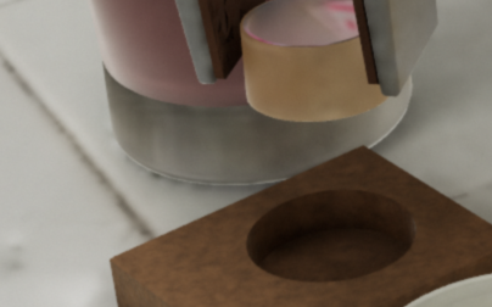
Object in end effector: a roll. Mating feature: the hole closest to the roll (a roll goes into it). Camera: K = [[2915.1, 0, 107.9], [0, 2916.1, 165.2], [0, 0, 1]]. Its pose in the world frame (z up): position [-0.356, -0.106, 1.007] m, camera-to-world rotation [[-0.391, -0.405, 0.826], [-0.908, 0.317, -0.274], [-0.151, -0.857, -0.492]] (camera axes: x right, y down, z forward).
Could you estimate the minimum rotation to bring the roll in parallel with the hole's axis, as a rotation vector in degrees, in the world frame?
[-3, -3, 0]
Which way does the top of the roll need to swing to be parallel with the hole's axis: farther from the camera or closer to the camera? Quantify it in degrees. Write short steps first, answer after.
If it were straight, the roll would be seen about 61° from end-on
It's seen about 65° from end-on
Its top leans 65 - 61 = 4° farther from the camera, so its lower end points closer to the camera
So: 4° closer
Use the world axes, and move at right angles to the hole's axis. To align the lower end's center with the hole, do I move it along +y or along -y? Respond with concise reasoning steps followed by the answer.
Move right ≈ -2.0 mm, along [-0.40, -0.92, 0.00]
Move farther from the camera ≈ -3.9 mm, along [0.92, -0.40, 0.00]
y: -2.0 × -0.92 + -3.9 × -0.4 = 3.4 mm
So: +y
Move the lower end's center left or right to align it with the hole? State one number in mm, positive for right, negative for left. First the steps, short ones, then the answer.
Lower end at (322, 89), hole at (332, 234)
Gap along the axis ≈ 33.4 mm
Pushed straight in, it lands at (340, 224)
Its miss has a component of 9.2 px right
Scale that way ≈ 4.67 px/mm
Offset = 9.2 / 4.67 = 2.0 mm
So: -2.0
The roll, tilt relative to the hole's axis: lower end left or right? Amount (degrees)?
1° left
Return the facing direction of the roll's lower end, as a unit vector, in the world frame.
[-0.05, 0.05, -1.00]
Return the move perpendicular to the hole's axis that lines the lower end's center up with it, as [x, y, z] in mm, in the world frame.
[-2.8, 3.3, 0.0]
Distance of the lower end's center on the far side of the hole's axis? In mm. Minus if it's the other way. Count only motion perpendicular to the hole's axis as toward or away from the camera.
3.9
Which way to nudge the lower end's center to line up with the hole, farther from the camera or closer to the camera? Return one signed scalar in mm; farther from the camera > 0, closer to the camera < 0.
-3.9
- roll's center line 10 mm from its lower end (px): (318, 45)
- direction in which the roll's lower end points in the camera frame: [0.13, 0.89, 0.43]
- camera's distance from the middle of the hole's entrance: 62.7 cm
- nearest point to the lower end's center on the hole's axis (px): (314, 99)
